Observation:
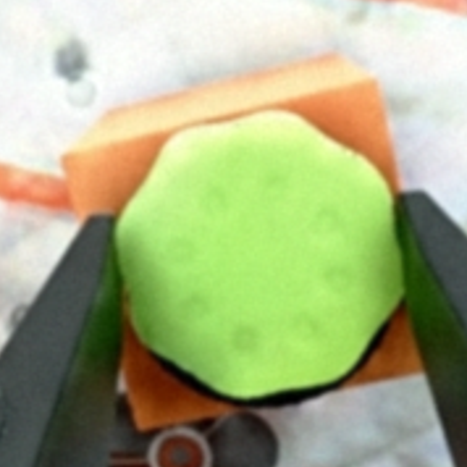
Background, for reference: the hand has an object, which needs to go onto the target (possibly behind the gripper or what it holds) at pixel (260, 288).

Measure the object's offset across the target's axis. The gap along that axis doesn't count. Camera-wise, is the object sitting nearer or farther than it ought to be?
nearer
